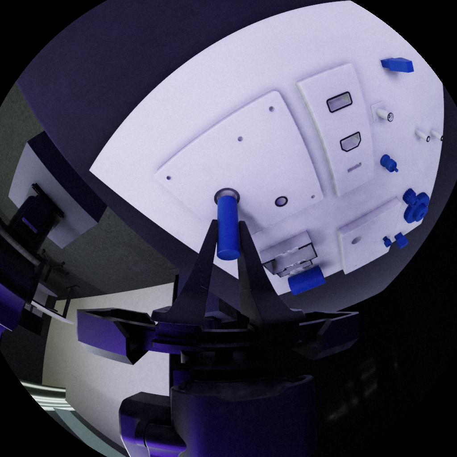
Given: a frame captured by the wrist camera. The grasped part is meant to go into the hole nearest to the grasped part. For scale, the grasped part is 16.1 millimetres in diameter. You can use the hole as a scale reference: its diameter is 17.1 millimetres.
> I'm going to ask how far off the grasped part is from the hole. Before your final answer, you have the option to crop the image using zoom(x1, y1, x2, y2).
zoom(180, 160, 280, 260)
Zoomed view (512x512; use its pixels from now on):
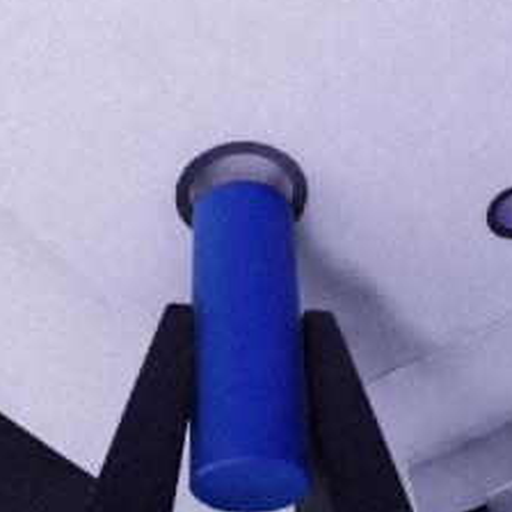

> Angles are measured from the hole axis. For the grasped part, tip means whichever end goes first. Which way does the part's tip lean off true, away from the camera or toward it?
Toward

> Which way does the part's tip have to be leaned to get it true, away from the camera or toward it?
Away

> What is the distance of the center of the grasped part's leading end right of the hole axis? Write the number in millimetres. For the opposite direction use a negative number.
0.0

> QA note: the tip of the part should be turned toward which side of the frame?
Left

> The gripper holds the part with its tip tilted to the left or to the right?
The tip is tilted to the right.
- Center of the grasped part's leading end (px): (243, 213)
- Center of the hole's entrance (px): (241, 196)
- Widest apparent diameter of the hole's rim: 104 px
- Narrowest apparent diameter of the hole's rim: 82 px
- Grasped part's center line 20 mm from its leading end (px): (245, 311)
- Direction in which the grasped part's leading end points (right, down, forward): [-0.02, -0.82, 0.58]
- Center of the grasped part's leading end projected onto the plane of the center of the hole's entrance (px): (241, 197)
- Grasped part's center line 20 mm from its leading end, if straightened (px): (251, 299)
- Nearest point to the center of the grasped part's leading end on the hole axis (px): (243, 213)
